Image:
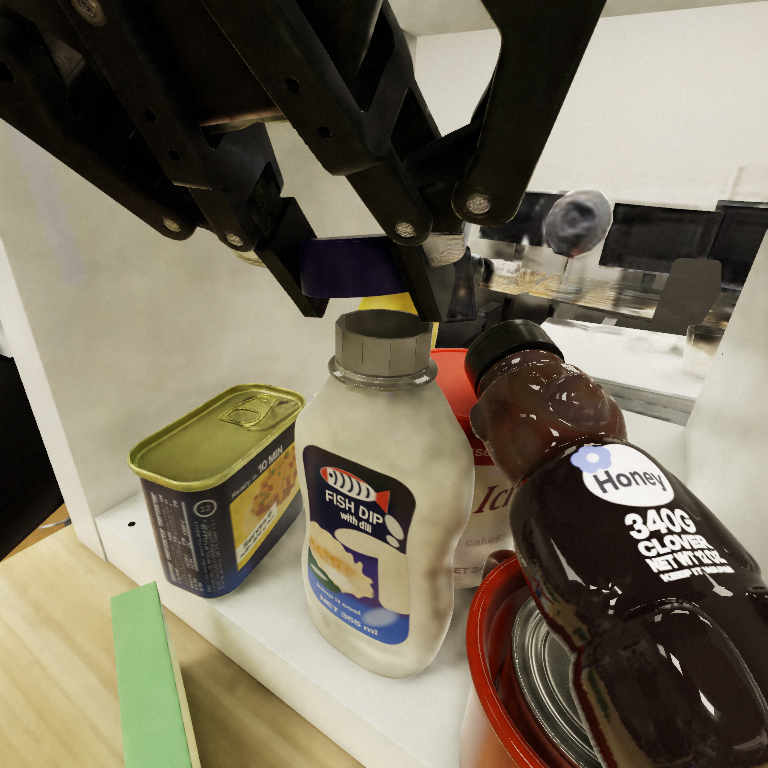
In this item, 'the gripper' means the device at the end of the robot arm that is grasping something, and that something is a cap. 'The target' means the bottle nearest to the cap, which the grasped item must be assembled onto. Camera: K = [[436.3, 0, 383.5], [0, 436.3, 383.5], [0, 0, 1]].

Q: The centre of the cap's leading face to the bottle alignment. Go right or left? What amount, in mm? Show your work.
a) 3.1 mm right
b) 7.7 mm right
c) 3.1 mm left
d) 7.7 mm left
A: Leading end at [364, 289], bottle at [385, 322]
Gap along the axis ≈ 12.9 mm
Pushed straight on, it lands at [363, 326]
Its miss has a component of 21.9 px left
Scale that way ≈ 2.84 px/mm
Offset = 21.9 / 2.84 = 7.7 mm
Answer: b

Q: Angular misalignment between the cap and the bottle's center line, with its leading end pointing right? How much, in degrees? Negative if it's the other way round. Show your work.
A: Leading end at [364, 289]
10 mm back along its center line: [362, 258]
If it were straight, that would be at [365, 258]
The difference has a component of 3.1 px left
At about 3.08 px/mm, that's 3.1 / 3.08 = 1.0 mm
Its top leans asin(1.0 / 10) = 6° that way, so its leading end points right
Answer: +6

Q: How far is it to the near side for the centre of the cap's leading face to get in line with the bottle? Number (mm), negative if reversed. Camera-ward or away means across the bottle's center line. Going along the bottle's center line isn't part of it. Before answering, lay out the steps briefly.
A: Leading end at [364, 289], bottle at [385, 322]
Gap along the axis ≈ 12.9 mm
Pushed straight on, it lands at [363, 326]
Its miss has a component of 4.8 px to the near side
Scale that way ≈ 0.89 px/mm
Offset = 4.8 / 0.89 = 5.4 mm
Answer: -5.4

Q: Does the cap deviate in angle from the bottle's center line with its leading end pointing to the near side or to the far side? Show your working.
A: If it were straight, the cap would be seen about 76° from end-on
It's seen about 82° from end-on
Its top leans 82 - 76 = 6° to the far side, so its leading end points to the near side
Answer: near side
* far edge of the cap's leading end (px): [366, 281]
